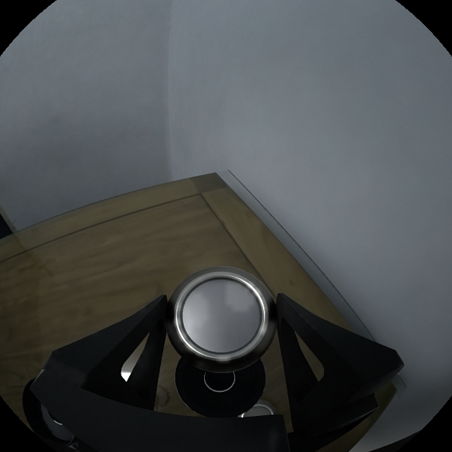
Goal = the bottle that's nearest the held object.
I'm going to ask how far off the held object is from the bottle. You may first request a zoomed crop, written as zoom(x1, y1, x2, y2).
zoom(100, 202, 350, 452)
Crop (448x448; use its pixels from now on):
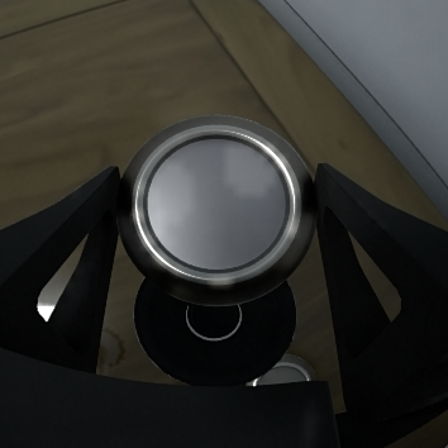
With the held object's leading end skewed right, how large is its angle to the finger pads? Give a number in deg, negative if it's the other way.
0
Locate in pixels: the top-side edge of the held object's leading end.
[217, 121]
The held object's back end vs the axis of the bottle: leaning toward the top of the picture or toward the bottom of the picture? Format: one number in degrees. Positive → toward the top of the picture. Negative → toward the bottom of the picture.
-6
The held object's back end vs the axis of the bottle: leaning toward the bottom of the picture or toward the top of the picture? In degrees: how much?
6° down
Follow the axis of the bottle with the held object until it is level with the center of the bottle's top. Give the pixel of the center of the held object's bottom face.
[212, 228]
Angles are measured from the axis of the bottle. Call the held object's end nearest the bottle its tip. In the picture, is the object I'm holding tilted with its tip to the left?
No
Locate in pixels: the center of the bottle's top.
[216, 315]
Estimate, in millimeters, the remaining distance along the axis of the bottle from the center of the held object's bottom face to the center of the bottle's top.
Can't tell exactly when looking along the axis: about 15 to 30 mm. A side view would settle it.
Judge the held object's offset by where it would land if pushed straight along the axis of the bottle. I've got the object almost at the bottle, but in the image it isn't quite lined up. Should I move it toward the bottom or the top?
bottom
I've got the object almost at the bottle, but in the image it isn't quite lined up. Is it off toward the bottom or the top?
top
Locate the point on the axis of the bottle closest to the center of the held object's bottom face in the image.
[222, 314]
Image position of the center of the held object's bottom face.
[216, 209]
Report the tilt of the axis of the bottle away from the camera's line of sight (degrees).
4
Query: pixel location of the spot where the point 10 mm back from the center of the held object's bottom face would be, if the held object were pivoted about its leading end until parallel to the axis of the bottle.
[218, 199]
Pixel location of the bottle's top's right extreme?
[298, 311]
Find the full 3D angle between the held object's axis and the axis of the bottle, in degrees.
7
